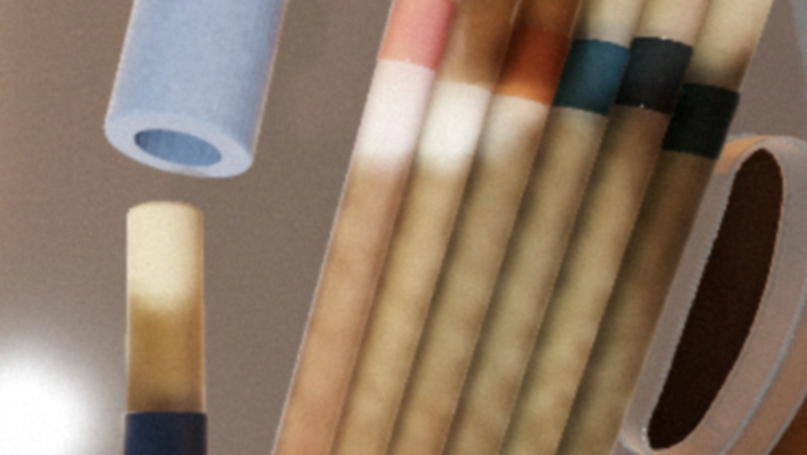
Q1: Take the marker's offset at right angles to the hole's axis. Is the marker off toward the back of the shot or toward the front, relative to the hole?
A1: Toward the back

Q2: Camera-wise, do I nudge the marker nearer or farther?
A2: nearer

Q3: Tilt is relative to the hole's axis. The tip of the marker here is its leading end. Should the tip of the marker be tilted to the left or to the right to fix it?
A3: The tip should be tilted to the right.

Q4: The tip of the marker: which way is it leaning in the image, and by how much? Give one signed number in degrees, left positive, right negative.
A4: 13°

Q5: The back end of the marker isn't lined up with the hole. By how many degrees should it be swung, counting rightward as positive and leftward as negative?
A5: -13°
